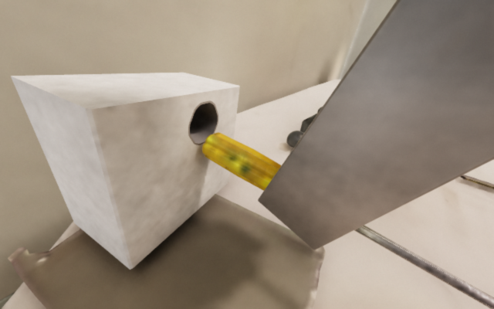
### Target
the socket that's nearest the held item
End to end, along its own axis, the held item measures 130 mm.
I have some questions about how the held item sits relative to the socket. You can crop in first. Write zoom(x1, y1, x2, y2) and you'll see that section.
zoom(160, 90, 270, 200)
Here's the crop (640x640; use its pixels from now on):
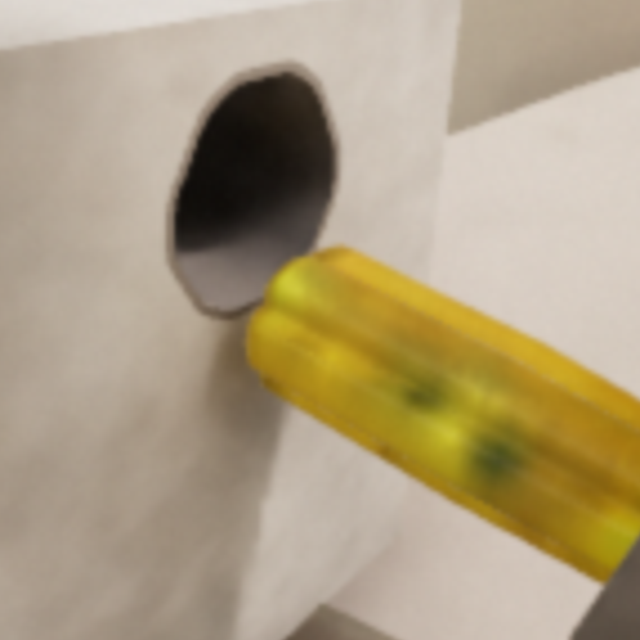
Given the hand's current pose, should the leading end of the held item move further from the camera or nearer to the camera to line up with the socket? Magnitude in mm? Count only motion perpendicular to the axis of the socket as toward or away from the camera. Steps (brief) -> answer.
Leading end at [291, 312], socket at [261, 198]
Gap along the axis ≈ 2.5 mm
Pushed straight in, it lands at [265, 302]
Its miss has a component of 38.7 px further from the camera
Scale that way ≈ 7.8 px/mm
Offset = 38.7 / 7.8 = 5.0 mm
So: 5.0 mm nearer
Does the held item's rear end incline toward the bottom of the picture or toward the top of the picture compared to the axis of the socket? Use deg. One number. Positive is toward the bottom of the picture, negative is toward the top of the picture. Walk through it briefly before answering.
Leading end at [291, 312]
20 mm back along its center line: [502, 432]
If it were straight, that would be at [522, 402]
The difference has a component of 33.6 px toward the bottom of the picture
At about 14.5 px/mm, that's 33.6 / 14.5 = 2.3 mm
Its rear end leans asin(2.3 / 20) = 7° that way, so its leading end points toward the top of the picture
So: 7
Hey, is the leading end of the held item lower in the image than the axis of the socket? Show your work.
Leading end at [291, 312], socket at [261, 198]
Gap along the axis ≈ 2.5 mm
Pushed straight in, it lands at [265, 302]
Its miss has a component of 95.5 px toward the bottom of the picture
Scale that way ≈ 13.45 px/mm
Offset = 95.5 / 13.45 = 7.1 mm
So: yes
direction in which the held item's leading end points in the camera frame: [-0.81, -0.43, 0.40]
